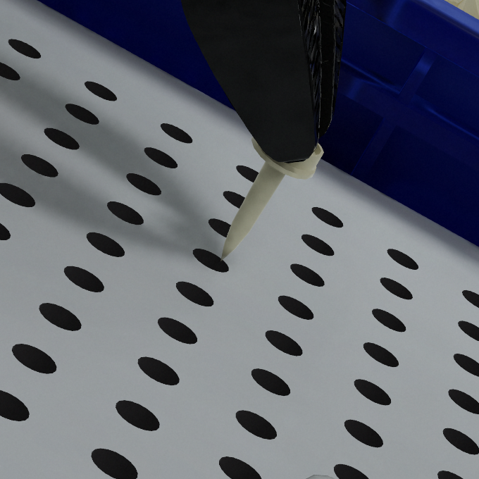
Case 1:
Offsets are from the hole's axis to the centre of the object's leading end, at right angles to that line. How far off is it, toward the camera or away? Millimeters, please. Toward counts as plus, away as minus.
-1.8 mm

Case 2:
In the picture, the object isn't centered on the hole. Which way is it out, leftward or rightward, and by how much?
Rightward, 2.3 mm

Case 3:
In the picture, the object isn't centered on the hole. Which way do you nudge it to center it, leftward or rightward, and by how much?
Leftward, 2.3 mm

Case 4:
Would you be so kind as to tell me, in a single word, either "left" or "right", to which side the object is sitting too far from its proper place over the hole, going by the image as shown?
right
